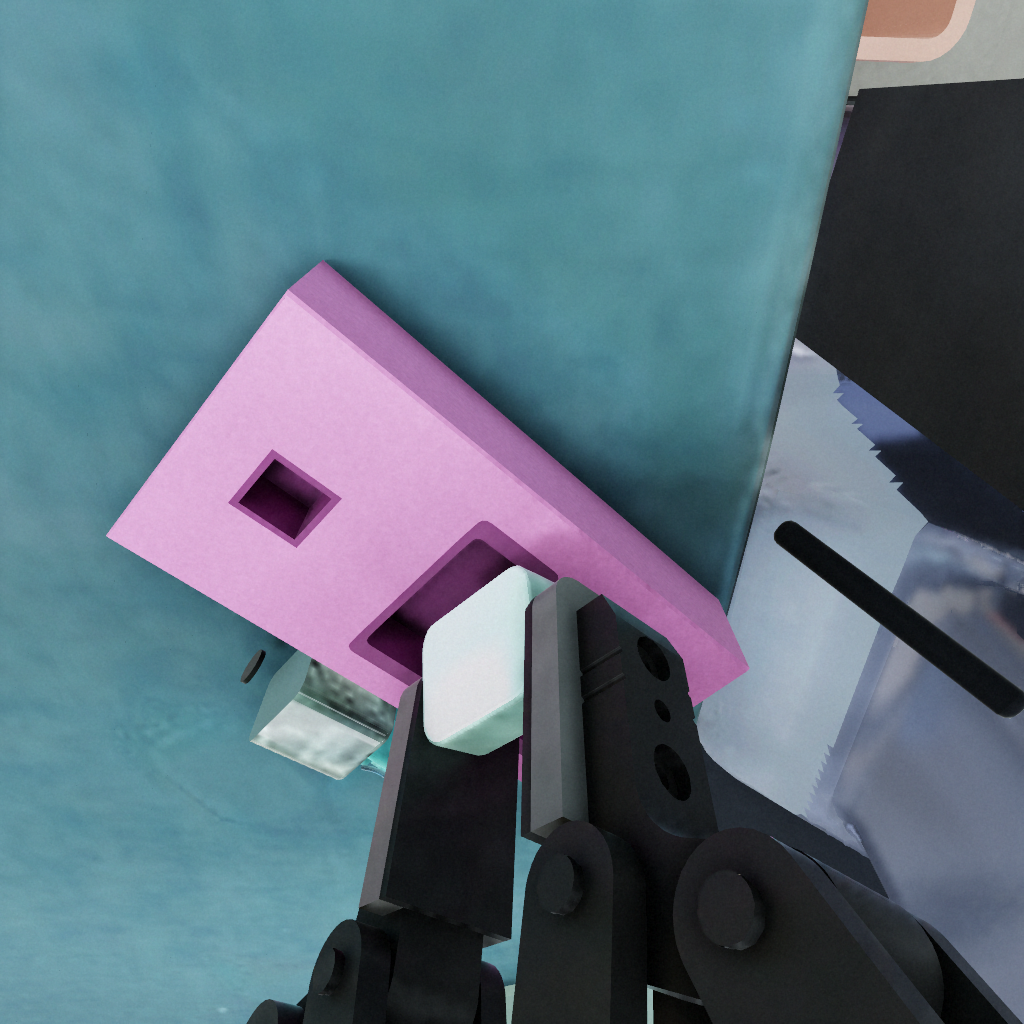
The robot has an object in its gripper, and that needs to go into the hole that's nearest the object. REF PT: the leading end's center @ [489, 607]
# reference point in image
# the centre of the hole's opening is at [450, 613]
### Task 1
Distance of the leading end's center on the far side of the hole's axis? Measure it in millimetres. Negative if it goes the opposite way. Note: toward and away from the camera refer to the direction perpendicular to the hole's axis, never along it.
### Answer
-8
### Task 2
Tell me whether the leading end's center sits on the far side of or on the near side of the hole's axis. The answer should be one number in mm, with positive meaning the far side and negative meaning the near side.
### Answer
-8
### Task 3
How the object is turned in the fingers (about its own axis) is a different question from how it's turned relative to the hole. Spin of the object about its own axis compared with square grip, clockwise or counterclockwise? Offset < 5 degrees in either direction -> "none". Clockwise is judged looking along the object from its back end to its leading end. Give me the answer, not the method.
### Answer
none
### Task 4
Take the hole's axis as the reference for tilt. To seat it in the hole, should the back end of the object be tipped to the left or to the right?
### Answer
left
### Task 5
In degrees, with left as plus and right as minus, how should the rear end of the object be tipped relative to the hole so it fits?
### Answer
+5°
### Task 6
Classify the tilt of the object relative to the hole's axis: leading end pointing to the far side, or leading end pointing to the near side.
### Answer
near side
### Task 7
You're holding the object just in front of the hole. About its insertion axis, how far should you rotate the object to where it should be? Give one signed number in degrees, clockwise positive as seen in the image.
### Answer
+2°
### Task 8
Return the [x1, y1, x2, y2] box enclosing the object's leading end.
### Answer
[422, 559, 562, 648]
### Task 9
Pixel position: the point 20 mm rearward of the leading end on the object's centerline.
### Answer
[497, 718]
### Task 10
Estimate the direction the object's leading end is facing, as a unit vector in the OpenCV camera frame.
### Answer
[-0.08, -0.74, 0.67]
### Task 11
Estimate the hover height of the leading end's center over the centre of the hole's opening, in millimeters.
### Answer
8 mm
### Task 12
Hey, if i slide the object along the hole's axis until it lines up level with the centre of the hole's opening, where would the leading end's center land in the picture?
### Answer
[490, 580]
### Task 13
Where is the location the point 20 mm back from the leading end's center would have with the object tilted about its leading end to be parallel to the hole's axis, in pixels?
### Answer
[488, 695]
